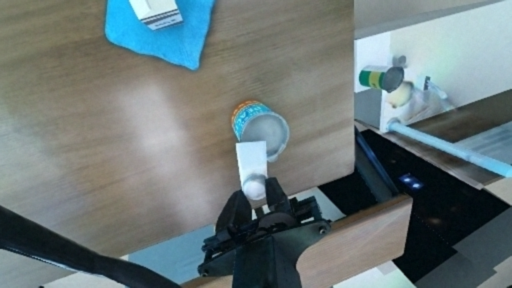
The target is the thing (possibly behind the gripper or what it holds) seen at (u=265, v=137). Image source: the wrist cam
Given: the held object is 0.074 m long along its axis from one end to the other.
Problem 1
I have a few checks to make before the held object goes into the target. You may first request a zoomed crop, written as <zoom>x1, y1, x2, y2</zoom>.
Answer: <zoom>200, 110, 320, 230</zoom>
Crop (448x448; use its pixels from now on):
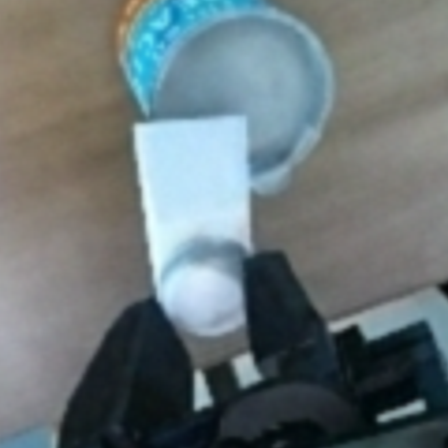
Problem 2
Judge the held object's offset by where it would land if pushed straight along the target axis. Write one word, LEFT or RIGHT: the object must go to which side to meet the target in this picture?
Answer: RIGHT
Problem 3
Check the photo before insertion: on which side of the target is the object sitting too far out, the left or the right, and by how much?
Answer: The left, 19.7 mm
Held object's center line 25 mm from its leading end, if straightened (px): (210, 196)
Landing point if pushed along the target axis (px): (188, 155)
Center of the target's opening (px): (243, 102)
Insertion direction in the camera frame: [-0.26, -0.39, 0.88]
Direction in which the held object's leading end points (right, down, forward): [-0.09, -0.44, 0.90]
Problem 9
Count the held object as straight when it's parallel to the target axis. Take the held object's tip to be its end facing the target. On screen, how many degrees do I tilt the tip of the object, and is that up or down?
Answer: 2°, down
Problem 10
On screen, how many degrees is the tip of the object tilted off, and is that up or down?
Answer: 2°, up
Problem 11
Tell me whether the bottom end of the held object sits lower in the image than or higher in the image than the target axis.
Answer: Lower
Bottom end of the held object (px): (192, 161)
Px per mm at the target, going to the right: 2.8
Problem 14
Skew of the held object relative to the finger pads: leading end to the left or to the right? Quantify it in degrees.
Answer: 4 degrees left
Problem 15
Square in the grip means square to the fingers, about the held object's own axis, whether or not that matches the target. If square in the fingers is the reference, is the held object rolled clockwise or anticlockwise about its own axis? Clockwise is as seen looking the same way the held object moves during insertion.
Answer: Clockwise
